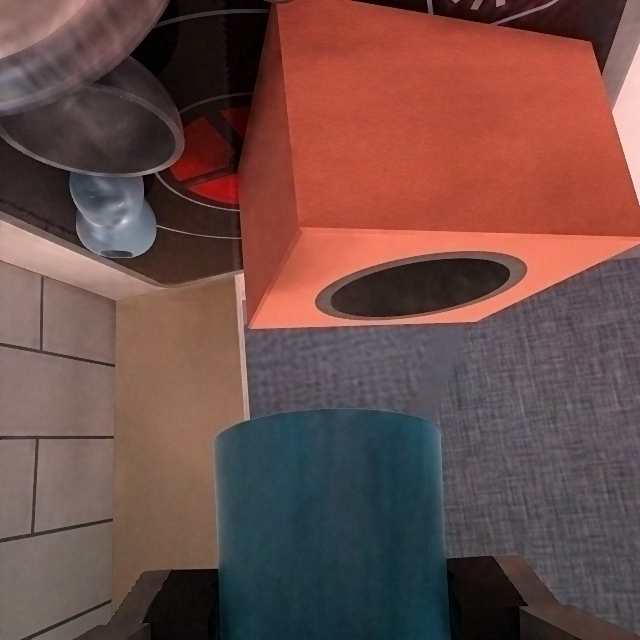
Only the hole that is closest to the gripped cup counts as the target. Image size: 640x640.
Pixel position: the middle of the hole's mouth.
[417, 292]

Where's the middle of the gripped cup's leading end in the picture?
[326, 442]

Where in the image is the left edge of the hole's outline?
[330, 304]

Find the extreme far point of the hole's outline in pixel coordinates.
[413, 314]

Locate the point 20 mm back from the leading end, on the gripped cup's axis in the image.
[331, 558]

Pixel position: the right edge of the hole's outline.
[507, 280]

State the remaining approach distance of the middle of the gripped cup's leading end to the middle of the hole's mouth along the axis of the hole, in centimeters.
3.4 cm

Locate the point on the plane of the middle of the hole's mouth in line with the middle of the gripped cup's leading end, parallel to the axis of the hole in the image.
[309, 275]

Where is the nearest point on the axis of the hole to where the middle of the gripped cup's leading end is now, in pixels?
[439, 430]

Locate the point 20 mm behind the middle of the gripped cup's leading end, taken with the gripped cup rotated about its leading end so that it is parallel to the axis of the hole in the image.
[338, 555]

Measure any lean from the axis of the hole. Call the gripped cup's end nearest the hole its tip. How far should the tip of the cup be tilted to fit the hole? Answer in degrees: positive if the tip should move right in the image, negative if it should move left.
-1.7°

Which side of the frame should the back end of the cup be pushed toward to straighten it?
Right

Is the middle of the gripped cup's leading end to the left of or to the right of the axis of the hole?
left

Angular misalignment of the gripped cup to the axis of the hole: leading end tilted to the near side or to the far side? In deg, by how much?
13.6 deg to the far side

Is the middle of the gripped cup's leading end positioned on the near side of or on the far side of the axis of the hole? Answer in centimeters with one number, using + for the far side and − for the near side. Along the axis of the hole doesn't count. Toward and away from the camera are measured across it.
-2.3
